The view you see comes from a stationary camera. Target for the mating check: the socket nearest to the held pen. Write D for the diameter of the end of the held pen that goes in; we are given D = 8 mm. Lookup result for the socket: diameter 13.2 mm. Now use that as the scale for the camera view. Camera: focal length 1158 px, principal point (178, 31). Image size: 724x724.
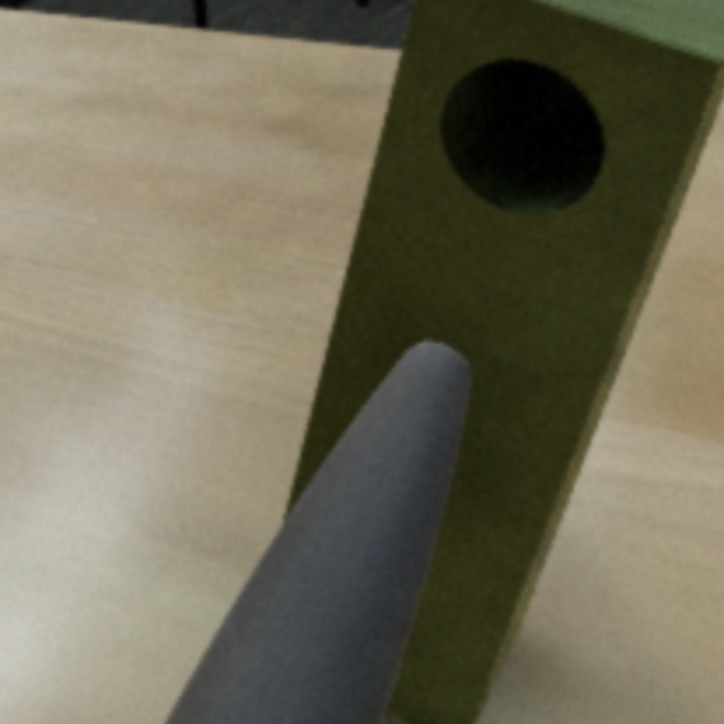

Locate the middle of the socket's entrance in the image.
(519, 138)
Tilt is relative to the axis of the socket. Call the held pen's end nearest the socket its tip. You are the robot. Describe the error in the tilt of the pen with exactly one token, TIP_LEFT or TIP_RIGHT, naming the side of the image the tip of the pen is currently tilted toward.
TIP_LEFT
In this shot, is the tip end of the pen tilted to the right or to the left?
It's tilted to the left.
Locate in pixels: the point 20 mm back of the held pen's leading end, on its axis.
(322, 632)
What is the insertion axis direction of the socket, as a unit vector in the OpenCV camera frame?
[0.55, -0.26, 0.79]
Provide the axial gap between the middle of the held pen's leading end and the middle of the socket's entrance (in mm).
22 mm
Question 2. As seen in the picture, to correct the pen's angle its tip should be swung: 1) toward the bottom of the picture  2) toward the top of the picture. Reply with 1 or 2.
1
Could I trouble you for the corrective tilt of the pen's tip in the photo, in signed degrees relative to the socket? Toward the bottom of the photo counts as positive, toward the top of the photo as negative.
+18°
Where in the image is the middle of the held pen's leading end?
(442, 359)
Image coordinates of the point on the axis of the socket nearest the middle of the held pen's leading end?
(414, 252)
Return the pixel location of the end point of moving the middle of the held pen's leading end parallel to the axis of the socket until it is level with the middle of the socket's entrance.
(541, 227)
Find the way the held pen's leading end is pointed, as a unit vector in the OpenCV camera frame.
[0.48, -0.55, 0.68]
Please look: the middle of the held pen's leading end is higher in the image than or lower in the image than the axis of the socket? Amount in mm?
Lower, 7 mm
